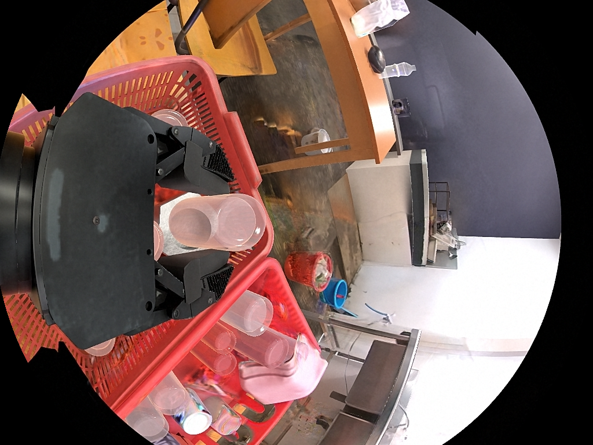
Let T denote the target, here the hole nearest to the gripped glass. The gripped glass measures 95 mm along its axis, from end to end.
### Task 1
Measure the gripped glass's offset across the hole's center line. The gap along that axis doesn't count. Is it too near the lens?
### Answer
Yes
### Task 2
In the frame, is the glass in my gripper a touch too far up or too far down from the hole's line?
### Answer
up
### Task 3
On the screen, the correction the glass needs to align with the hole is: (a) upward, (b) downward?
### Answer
(b) downward
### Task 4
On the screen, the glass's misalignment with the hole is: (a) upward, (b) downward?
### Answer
(a) upward
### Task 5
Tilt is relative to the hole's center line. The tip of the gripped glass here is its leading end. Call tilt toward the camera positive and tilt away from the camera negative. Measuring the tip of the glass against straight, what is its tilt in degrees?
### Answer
-2°
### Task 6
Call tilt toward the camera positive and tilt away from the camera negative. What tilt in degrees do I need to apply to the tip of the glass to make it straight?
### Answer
+2°
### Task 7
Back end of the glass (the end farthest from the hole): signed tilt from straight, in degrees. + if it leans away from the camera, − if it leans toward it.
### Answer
-2°
